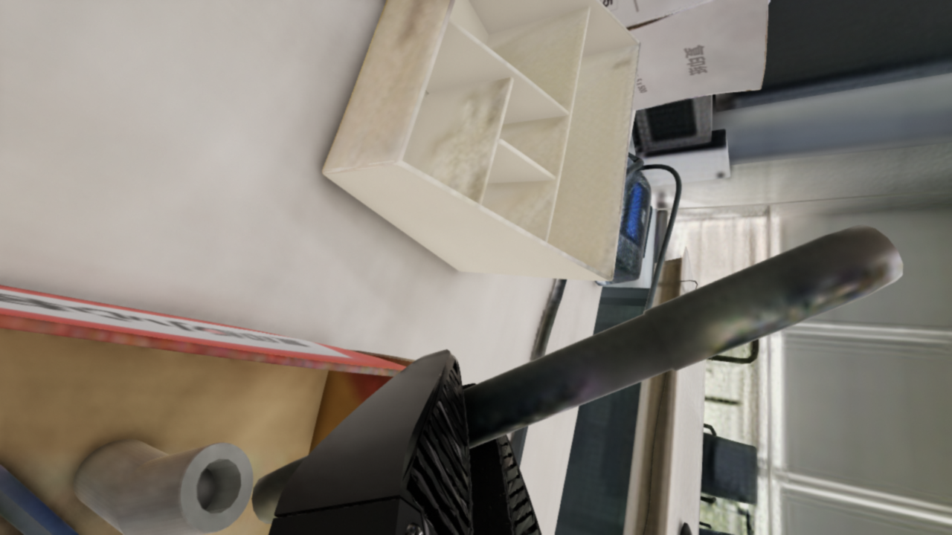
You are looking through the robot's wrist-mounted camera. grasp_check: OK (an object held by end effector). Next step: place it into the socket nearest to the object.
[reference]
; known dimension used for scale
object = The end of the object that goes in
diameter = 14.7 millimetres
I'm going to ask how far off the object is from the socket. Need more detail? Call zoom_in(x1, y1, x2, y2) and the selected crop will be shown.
zoom_in(140, 365, 310, 535)
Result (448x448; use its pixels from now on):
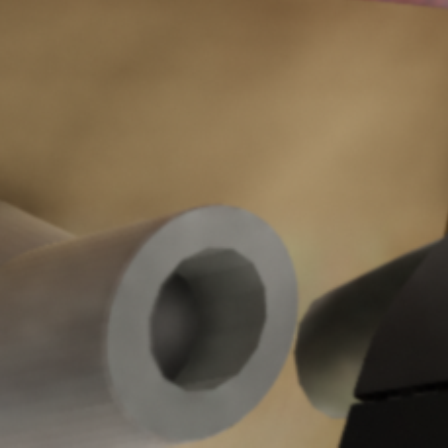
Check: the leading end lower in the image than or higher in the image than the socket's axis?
Lower
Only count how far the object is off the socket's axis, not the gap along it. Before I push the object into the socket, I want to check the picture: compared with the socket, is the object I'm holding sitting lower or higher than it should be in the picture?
lower
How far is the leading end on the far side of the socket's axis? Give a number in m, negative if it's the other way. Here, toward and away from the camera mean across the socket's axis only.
0.000
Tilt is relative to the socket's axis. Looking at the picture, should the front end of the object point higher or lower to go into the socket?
higher
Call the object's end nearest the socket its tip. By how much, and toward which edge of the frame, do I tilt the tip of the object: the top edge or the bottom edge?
8.7° toward the top edge
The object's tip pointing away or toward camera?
toward
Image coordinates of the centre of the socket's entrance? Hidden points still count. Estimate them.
(210, 317)
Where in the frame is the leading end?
(331, 356)
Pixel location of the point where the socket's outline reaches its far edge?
(267, 307)
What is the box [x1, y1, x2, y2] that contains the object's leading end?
[283, 295, 375, 421]
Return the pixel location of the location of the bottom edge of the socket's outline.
(208, 391)
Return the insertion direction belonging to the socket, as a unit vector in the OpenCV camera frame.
[-0.91, 0.31, 0.30]
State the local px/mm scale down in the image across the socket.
9.1
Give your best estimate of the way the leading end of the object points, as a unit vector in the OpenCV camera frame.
[-0.89, 0.42, 0.18]
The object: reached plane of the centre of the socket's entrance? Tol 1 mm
No
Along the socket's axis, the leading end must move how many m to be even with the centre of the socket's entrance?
0.020 m
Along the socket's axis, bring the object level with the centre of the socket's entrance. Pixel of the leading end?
(205, 381)
